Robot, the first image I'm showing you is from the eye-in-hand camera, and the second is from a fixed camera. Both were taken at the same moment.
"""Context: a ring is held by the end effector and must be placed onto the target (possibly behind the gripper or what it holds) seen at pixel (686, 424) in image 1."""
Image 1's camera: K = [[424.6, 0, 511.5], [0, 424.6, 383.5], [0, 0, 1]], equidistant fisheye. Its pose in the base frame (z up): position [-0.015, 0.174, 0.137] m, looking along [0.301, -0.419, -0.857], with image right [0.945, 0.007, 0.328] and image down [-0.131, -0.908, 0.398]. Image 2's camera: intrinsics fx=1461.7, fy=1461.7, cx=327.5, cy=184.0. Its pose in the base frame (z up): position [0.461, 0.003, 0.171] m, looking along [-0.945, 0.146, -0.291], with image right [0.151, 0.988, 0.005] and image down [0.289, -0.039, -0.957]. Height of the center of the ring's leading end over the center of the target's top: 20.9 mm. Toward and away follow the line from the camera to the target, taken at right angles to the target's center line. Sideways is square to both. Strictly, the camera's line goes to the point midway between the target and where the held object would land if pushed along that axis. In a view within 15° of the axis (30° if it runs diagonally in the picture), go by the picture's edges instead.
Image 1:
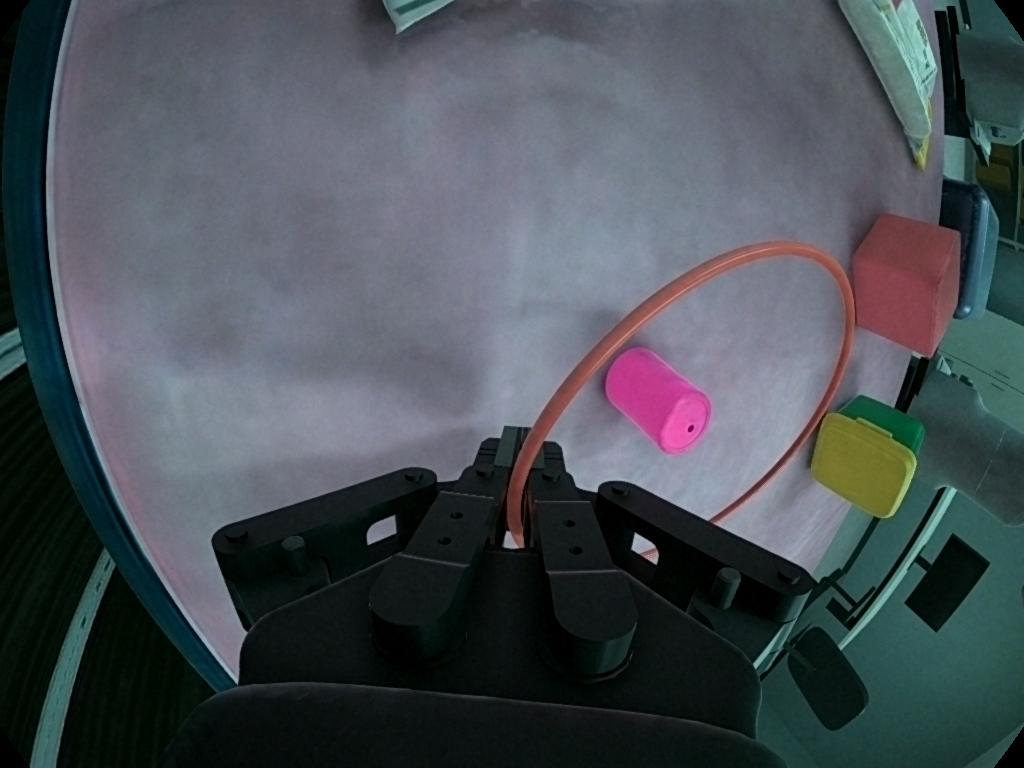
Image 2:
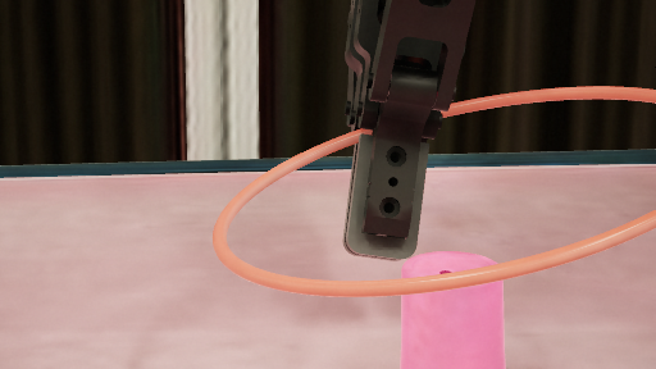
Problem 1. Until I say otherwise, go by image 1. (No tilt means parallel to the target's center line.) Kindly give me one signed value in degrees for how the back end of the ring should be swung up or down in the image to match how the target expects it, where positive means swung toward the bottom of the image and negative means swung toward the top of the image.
-11°
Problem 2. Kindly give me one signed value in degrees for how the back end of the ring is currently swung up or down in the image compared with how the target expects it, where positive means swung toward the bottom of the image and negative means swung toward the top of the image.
+11°
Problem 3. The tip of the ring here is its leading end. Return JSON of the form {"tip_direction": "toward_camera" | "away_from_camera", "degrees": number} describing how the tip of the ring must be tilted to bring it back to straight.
{"tip_direction": "away_from_camera", "degrees": 7}
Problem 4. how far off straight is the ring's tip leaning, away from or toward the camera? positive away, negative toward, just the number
-7°
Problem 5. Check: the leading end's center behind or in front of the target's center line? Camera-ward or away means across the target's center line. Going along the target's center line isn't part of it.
in front
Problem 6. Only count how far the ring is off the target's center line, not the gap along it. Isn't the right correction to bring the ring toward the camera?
No
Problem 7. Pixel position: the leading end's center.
x=709, y=442
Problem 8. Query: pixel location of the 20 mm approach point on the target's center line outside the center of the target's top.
x=720, y=450
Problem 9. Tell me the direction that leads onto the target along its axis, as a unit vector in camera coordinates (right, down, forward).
[-0.33, -0.40, 0.86]
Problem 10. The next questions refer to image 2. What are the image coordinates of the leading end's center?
x=469, y=184
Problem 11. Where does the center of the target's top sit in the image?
x=452, y=267
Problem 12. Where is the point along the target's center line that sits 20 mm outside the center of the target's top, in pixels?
x=454, y=197
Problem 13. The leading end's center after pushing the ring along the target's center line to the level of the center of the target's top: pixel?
x=466, y=256
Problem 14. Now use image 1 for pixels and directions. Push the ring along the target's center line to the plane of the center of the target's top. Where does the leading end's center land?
x=673, y=414
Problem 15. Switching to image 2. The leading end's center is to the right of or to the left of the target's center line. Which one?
right
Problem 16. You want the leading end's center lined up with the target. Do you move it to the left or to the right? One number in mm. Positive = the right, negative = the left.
-3.9
